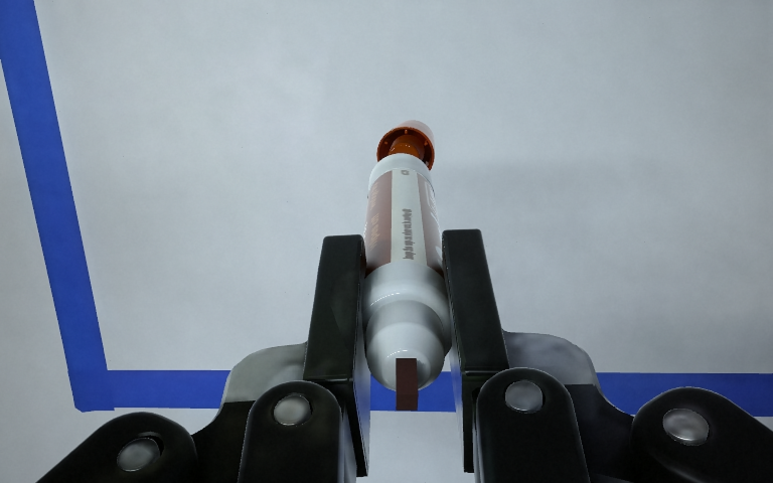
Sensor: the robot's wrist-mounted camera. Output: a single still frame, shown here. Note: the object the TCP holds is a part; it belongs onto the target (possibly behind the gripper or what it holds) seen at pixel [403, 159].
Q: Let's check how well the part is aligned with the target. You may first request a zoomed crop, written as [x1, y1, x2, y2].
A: [350, 130, 460, 240]
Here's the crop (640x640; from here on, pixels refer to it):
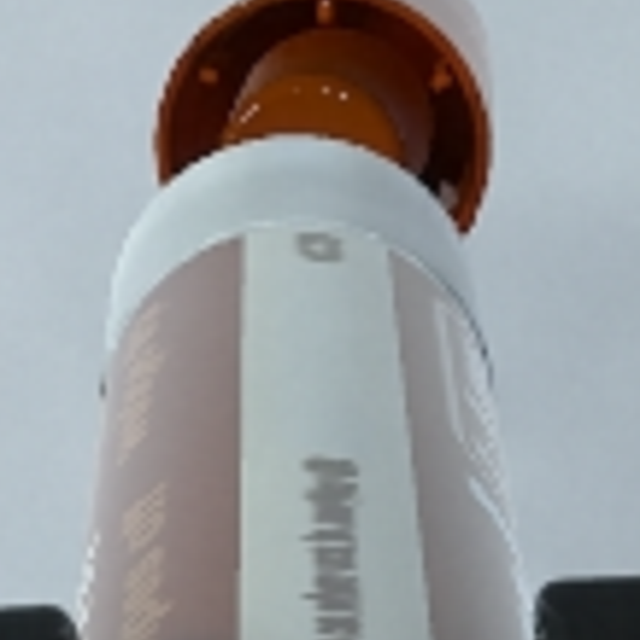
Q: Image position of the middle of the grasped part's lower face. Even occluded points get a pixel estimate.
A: (293, 311)
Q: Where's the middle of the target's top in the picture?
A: (310, 169)
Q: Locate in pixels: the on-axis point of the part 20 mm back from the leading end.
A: (297, 433)
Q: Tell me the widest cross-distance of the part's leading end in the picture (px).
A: 367
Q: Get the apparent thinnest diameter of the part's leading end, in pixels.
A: 348
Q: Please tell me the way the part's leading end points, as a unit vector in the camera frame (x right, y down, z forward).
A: [0.01, -0.34, 0.94]
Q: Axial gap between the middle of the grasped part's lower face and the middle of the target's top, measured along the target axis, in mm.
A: Unclear when looking along the axis: roughly 17 to 41 mm. A look from the side would help.
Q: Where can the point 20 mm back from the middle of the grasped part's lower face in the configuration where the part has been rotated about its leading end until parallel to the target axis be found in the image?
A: (239, 422)
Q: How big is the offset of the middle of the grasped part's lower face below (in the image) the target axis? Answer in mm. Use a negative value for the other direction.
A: 2.3
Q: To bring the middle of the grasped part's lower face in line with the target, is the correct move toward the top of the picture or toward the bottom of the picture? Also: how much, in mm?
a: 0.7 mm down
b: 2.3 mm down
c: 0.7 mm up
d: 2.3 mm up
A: d
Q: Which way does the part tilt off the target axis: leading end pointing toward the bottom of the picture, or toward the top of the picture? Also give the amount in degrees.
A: 1.2° up
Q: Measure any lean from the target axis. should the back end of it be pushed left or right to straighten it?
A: left
